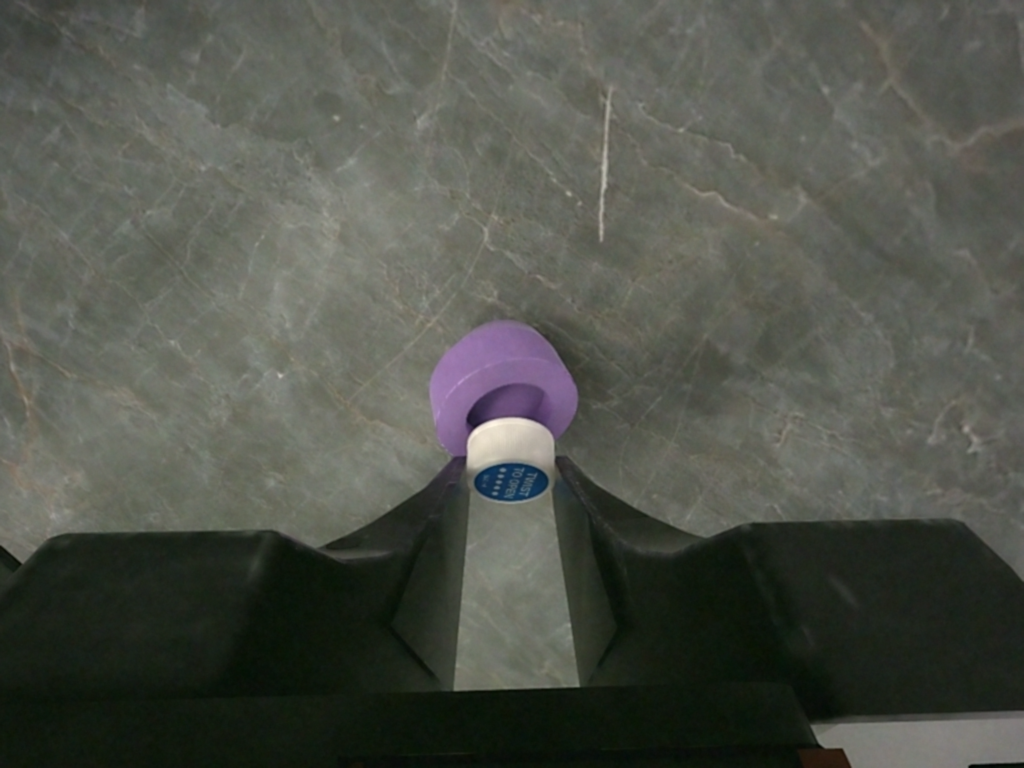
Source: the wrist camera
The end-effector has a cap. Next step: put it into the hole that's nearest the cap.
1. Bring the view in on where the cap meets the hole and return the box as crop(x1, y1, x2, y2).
crop(430, 360, 600, 530)
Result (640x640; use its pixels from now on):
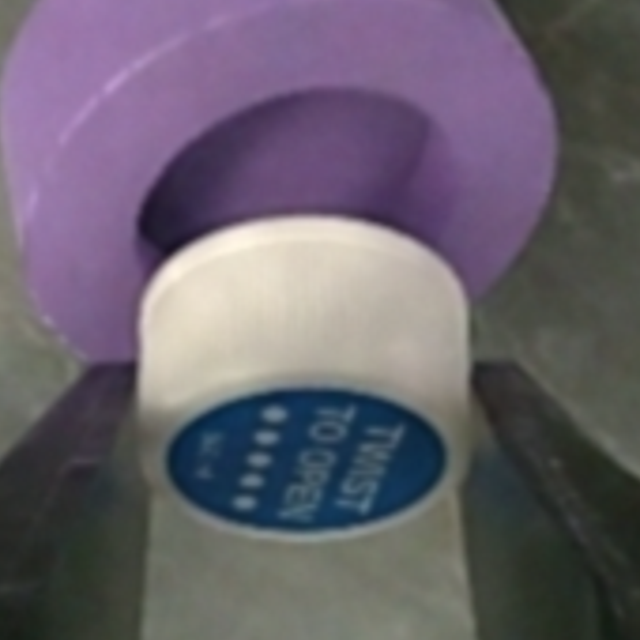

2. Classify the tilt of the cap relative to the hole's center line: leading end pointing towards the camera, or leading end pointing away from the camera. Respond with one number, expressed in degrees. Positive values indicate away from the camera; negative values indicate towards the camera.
-2

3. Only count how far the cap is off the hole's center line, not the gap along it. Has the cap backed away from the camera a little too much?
Yes

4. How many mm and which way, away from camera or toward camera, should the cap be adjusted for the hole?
3.8 mm toward the camera.

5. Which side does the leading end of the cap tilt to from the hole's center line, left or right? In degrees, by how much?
Right, 15 degrees

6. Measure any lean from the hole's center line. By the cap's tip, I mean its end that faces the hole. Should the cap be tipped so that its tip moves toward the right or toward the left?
Its tip should move toward the left.

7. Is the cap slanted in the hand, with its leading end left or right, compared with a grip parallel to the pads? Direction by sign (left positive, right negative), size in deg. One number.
0
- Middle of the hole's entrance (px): (300, 218)
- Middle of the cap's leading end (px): (303, 318)
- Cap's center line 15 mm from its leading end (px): (306, 458)
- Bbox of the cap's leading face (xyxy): [141, 216, 464, 406]
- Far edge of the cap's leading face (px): (338, 403)
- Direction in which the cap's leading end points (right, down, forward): [-0.02, -0.72, 0.69]
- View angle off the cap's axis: 55 degrees
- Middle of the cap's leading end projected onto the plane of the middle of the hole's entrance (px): (280, 254)
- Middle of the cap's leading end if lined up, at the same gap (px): (325, 282)
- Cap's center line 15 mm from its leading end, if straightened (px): (349, 443)
